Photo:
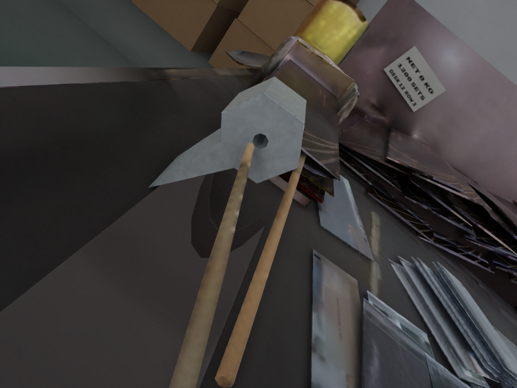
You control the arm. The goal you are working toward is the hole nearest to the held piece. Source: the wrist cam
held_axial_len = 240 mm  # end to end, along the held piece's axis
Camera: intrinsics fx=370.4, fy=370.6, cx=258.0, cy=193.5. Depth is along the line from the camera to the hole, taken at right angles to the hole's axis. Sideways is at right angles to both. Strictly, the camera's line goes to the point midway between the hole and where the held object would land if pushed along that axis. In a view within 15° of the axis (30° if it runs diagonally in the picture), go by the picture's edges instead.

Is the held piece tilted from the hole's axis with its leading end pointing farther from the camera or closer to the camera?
Closer

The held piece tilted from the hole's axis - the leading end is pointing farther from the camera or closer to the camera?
Closer

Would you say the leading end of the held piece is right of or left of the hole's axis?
Left

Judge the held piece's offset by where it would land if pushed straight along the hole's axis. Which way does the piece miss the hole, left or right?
left
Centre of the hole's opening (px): [260, 141]
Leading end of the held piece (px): [250, 145]
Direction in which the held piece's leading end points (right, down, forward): [0.13, -0.63, 0.77]
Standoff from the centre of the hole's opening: 6.9 mm
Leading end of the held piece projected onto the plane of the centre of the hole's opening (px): [253, 139]
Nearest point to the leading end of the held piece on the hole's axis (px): [258, 146]
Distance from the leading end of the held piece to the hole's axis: 2.9 mm
